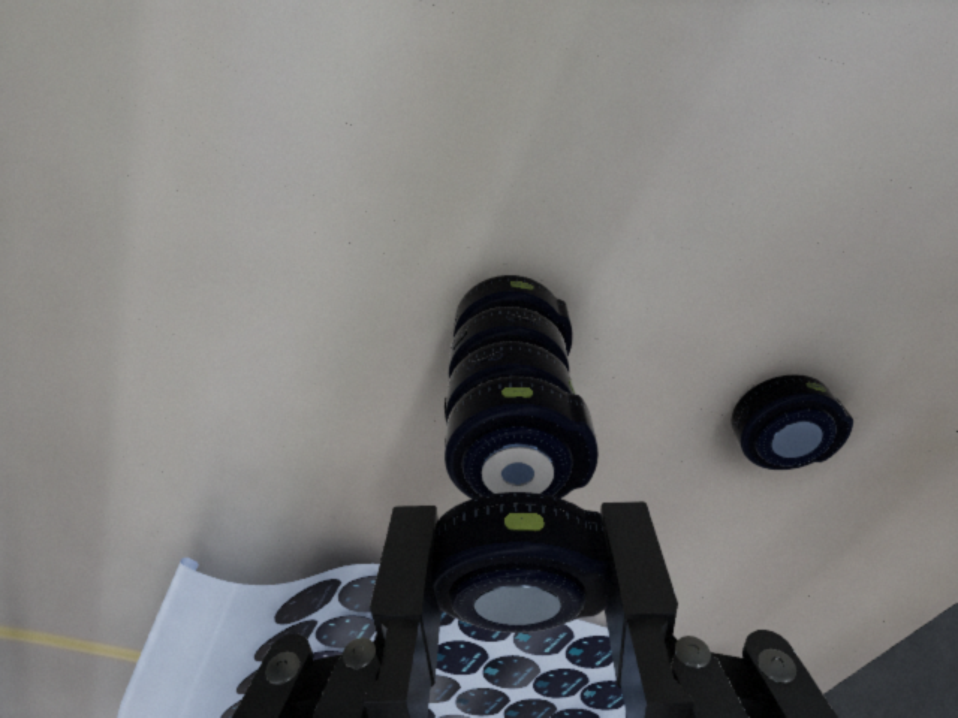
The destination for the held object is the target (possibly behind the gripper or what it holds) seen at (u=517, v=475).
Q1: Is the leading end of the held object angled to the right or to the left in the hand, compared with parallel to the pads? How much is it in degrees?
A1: Right, 0.1°
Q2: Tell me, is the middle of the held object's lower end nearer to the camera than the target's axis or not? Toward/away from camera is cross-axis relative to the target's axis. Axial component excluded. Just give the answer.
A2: Yes
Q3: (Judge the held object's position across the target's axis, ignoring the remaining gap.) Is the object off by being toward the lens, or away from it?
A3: Toward the lens, 1 mm.
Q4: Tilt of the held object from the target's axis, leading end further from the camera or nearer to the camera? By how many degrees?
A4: Nearer, 8.5°
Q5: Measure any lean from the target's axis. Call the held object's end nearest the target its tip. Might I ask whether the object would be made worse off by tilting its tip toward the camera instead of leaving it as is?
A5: Yes
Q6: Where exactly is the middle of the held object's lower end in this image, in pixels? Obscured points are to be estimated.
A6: x=520, y=538
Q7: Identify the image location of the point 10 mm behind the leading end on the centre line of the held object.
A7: x=522, y=593
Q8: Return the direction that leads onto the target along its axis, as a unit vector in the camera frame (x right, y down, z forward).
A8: [0.01, -0.58, 0.82]
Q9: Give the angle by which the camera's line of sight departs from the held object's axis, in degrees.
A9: 60.1°
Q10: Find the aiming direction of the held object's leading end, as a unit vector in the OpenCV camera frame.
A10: [0.02, -0.69, 0.72]
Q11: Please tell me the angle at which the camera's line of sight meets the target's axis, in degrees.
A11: 46.0°
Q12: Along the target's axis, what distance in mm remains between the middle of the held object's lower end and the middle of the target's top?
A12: 16 mm
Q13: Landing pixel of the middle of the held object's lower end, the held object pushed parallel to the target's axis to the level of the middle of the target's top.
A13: x=517, y=471
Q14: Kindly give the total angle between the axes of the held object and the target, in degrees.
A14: 8.6°
